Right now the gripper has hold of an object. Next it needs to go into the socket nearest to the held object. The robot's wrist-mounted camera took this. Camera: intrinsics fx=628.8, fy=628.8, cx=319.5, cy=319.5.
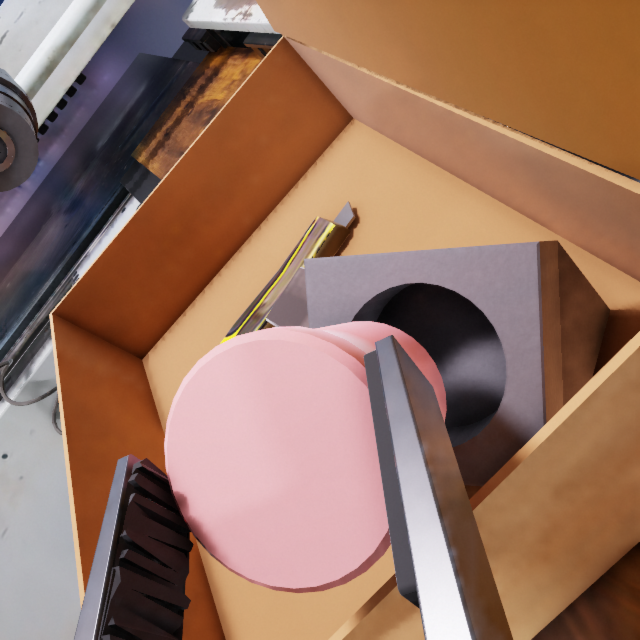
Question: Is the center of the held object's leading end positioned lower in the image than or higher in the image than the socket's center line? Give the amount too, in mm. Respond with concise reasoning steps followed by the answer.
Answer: Leading end at (365, 401), socket at (418, 367)
Gap along the axis ≈ 4.5 mm
Pushed straight in, it lands at (370, 397)
Its miss has a component of 35.0 px down in the image
Scale that way ≈ 3.03 px/mm
Offset = 35.0 / 3.03 = 11.6 mm
Answer: lower, 11.6 mm

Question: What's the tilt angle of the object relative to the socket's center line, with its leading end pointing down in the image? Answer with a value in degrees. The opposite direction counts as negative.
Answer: 3

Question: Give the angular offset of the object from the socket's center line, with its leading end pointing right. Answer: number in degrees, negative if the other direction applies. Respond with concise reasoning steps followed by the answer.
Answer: Leading end at (365, 401)
50 mm back along its center line: (312, 438)
If it were straight, that would be at (291, 447)
The difference has a component of 20.1 px right
At about 3.59 px/mm, that's 20.1 / 3.59 = 5.6 mm
Its rear end leans asin(5.6 / 50) = 6° that way, so its leading end points left
Answer: -6
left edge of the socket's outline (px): (340, 360)
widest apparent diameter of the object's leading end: 162 px
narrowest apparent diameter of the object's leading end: 151 px
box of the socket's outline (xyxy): [340, 282, 506, 450]
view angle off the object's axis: 19°
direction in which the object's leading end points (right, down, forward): [0.33, -0.07, 0.94]
